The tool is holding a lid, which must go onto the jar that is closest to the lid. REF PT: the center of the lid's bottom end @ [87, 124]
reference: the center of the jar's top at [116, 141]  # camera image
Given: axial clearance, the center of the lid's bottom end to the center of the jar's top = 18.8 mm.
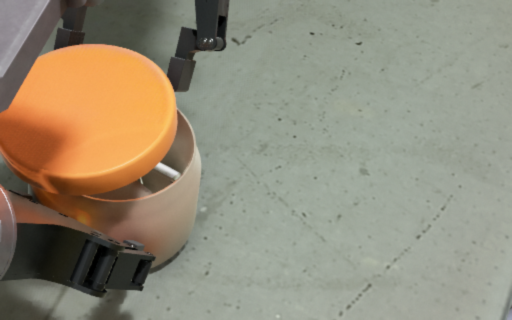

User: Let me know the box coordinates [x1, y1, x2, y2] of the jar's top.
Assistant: [33, 85, 196, 203]
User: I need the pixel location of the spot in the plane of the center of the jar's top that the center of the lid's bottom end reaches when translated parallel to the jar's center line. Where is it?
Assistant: [86, 150]
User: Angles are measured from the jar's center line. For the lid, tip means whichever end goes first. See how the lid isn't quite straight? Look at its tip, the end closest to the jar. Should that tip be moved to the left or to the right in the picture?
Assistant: Left
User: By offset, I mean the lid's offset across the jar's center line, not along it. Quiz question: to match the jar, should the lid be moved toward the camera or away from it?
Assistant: Away from it
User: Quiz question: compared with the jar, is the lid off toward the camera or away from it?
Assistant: Toward it
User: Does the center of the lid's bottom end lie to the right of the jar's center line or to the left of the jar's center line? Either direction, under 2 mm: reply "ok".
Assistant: Left
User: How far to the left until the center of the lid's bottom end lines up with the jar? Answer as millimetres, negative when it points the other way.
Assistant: -14.7
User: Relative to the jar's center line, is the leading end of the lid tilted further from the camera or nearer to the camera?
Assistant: Further
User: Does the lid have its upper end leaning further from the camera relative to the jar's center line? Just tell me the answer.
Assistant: No
